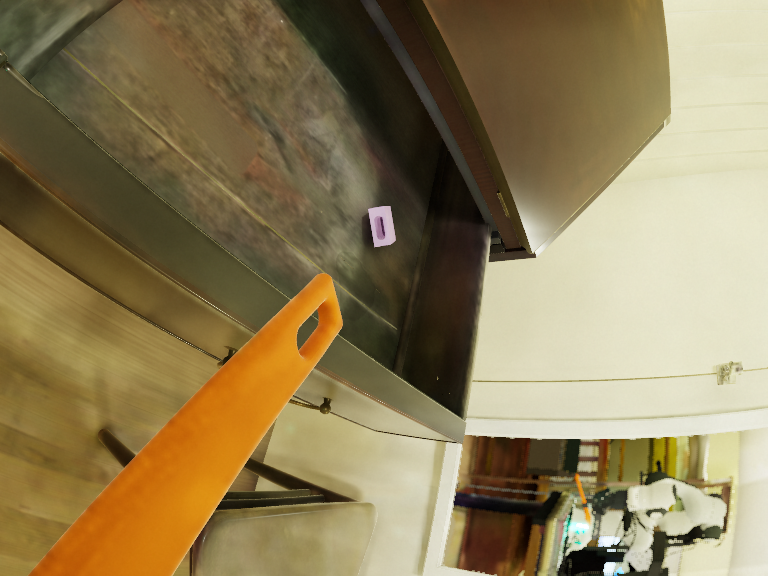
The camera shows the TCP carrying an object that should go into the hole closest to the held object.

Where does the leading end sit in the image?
(331, 300)

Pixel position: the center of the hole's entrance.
(379, 227)

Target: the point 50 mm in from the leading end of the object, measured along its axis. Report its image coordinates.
(265, 381)

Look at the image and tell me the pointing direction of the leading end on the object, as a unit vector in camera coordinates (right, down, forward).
[0.20, -0.36, 0.91]

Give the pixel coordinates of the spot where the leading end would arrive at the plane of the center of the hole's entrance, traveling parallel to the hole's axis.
(394, 242)

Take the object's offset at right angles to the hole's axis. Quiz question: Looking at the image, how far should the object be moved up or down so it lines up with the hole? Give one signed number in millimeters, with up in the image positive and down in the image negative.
+13.3 mm

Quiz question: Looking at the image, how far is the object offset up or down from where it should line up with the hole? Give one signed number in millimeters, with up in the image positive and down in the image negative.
-13.3 mm

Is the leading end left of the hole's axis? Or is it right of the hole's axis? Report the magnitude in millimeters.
Right, 13.7 mm

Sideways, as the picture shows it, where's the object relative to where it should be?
Too far right

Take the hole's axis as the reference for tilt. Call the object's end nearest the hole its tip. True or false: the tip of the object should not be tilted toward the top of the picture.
True

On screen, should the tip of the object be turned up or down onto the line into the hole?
down

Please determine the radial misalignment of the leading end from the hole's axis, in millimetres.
19.1 mm
